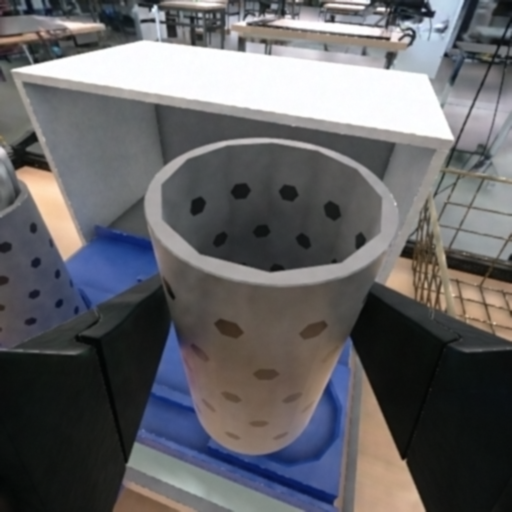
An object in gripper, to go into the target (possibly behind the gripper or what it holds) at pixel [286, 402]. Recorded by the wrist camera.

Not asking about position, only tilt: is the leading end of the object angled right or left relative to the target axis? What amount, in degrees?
0°
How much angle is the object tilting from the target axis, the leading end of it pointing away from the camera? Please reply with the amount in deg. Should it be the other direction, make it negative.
3
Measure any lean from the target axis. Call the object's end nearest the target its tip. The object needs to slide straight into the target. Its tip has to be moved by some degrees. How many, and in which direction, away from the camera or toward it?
3 degrees, toward the camera.
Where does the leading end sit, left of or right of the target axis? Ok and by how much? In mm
left, 18.7 mm
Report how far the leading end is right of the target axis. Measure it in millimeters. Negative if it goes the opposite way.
-18.7
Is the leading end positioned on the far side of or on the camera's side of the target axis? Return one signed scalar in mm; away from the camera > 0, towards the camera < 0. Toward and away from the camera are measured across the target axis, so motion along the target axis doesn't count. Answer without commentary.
-16.9
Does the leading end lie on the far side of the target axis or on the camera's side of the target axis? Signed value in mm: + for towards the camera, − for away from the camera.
16.9
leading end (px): [254, 384]
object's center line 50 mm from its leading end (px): [259, 327]
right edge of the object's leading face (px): [314, 400]
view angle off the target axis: 24°
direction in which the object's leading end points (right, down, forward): [-0.04, 0.71, 0.70]
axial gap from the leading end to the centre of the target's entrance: 47.3 mm
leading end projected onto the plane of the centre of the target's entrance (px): [250, 423]
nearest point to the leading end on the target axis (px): [297, 362]
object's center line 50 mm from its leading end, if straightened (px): [260, 321]
